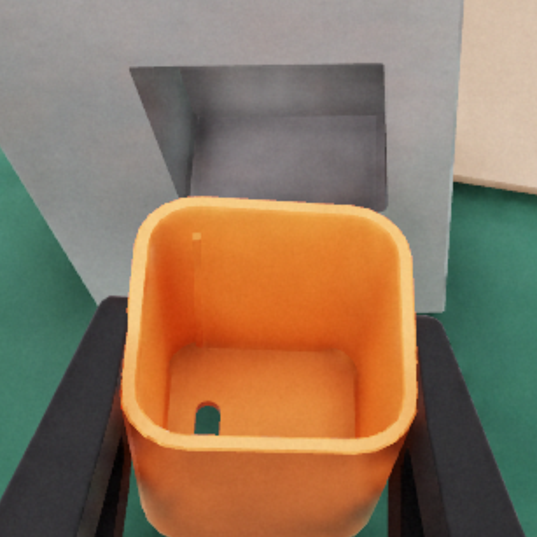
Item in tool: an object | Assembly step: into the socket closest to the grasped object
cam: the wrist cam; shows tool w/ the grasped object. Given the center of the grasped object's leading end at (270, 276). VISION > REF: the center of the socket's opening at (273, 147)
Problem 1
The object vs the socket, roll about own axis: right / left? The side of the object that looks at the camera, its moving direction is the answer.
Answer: right
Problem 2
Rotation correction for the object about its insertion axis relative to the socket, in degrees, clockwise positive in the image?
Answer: -10
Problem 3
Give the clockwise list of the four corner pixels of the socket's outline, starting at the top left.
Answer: (128, 66), (383, 63), (389, 212), (184, 215)
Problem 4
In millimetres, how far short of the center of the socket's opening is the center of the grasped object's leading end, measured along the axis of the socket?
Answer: 22.1 mm
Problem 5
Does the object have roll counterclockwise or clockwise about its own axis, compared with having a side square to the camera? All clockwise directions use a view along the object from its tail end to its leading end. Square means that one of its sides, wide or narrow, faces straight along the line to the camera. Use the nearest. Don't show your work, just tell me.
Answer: clockwise
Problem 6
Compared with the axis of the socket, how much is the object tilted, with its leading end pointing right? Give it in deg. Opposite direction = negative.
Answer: -1
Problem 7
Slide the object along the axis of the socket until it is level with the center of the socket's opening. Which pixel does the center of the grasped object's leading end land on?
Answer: (277, 139)
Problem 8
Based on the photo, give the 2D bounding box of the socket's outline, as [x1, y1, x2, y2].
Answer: [128, 63, 389, 215]
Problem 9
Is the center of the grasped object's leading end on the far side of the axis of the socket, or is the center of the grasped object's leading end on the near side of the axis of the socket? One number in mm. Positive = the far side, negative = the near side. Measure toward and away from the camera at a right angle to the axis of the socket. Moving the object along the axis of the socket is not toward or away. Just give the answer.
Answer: -2.0
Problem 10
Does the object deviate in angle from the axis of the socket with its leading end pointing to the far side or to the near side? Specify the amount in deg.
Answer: far side, 4 deg
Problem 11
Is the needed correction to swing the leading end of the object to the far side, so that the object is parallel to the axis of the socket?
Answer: no
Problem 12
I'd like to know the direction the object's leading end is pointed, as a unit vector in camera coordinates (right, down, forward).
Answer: [-0.04, -0.87, 0.50]
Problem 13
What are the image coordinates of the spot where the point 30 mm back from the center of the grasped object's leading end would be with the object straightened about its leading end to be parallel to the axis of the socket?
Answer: (259, 495)
